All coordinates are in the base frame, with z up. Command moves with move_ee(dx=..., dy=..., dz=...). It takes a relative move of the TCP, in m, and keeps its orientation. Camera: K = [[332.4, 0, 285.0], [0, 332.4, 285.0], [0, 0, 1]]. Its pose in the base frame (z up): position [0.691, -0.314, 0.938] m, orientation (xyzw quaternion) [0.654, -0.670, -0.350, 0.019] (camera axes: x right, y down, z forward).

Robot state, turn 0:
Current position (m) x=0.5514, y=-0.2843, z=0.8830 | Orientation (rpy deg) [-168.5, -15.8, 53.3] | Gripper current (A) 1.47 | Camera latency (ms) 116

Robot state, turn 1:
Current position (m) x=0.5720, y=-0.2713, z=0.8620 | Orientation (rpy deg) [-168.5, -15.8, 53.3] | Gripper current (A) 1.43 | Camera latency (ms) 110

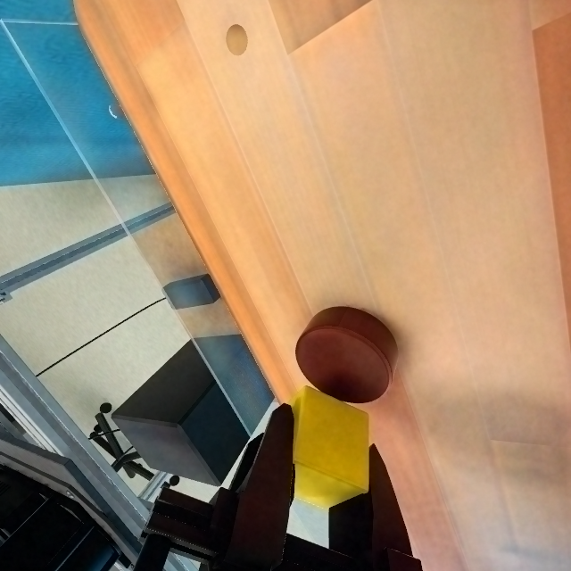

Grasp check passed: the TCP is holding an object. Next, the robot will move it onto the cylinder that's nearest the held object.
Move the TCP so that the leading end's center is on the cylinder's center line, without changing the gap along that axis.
move_ee(dx=0.0160, dy=-0.0057, dz=0.0000)
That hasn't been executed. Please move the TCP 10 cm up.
move_ee(dx=0.0000, dy=0.0000, dz=0.1000)
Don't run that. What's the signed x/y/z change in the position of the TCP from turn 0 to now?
x=0.0206, y=0.0130, z=-0.0210
